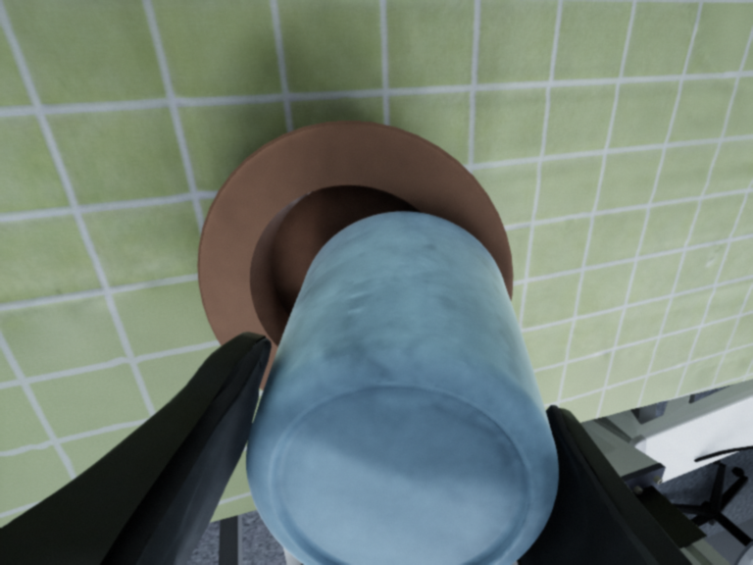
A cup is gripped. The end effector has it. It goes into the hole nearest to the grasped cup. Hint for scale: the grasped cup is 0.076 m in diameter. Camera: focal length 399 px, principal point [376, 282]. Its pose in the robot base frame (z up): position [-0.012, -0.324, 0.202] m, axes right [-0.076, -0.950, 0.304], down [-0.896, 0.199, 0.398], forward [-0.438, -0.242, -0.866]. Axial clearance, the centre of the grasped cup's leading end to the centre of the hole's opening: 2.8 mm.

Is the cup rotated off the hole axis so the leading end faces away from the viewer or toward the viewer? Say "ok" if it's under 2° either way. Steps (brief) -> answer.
If it were straight, the cup would be seen about 22° from end-on
It's seen about 23° from end-on
Its rear end leans 23 - 22 = 1° away from the viewer, so its leading end points toward the viewer
Final answer: ok
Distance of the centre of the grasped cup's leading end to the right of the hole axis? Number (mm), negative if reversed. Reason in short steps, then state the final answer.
Leading end at [402, 313], hole at [351, 290]
Gap along the axis ≈ 2.8 mm
Pushed straight in, it lands at [402, 310]
Its miss has a component of 53.9 px to the right
Scale that way ≈ 2.65 px/mm
Offset = 53.9 / 2.65 = 20.3 mm
Final answer: 20.3
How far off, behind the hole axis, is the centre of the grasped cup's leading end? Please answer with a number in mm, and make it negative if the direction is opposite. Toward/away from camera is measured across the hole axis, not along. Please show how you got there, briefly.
Leading end at [402, 313], hole at [351, 290]
Gap along the axis ≈ 2.8 mm
Pushed straight in, it lands at [402, 310]
Its miss has a component of 9.1 px away from the viewer
Scale that way ≈ 2.48 px/mm
Offset = 9.1 / 2.48 = 3.7 mm
Final answer: 3.7
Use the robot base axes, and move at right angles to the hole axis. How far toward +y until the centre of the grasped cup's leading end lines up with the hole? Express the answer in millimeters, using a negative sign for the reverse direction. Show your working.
Move to the right ≈ -20.3 mm, along [-0.25, -0.89, 0.39]
Move away from the viewer ≈ -3.7 mm, along [-0.96, 0.28, 0.04]
y: -20.3 × -0.89 + -3.7 × 0.28 = 17.0 mm
Final answer: 17.0
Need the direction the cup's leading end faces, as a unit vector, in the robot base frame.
[-0.14, -0.36, -0.92]
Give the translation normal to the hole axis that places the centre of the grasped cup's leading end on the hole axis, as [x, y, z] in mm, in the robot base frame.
[8.5, 17.0, -8.0]
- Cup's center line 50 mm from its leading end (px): [399, 390]
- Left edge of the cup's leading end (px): [302, 293]
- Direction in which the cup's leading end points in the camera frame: [0.07, -0.32, 0.95]
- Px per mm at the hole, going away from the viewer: 2.5
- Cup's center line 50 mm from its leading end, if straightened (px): [400, 388]
